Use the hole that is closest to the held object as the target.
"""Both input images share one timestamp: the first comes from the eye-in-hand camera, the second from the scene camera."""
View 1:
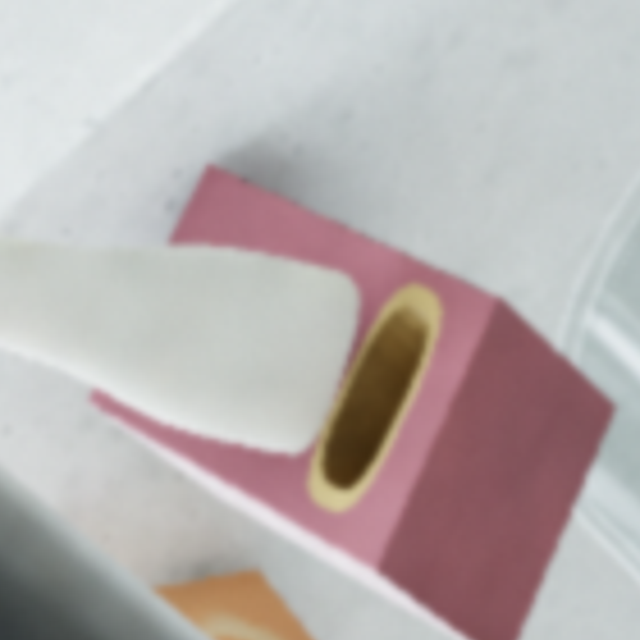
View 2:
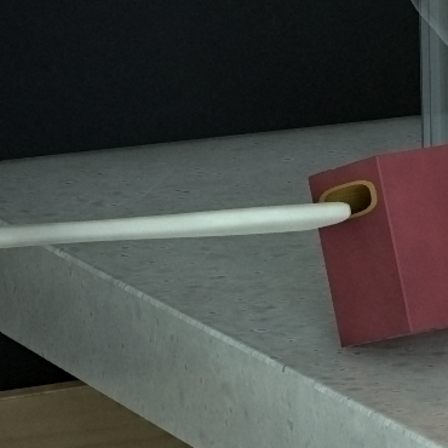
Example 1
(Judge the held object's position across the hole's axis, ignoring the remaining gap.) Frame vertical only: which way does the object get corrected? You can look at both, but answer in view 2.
Toward the top

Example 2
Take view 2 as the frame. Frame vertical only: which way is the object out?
Toward the bottom

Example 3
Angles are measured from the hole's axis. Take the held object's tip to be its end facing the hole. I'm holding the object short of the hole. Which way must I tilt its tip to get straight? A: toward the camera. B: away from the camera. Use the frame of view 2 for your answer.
A

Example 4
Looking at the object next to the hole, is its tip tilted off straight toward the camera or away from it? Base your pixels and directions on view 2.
Its tip is tilted off away from the camera.

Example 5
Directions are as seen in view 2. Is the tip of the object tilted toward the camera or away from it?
away

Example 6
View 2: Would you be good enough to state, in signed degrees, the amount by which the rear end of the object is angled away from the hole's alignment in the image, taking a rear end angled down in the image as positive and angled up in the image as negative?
-3.8°

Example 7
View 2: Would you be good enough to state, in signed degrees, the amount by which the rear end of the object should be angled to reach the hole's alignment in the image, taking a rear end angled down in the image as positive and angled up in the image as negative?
+3.8°

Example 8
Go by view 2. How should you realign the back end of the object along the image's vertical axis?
Tilt it down
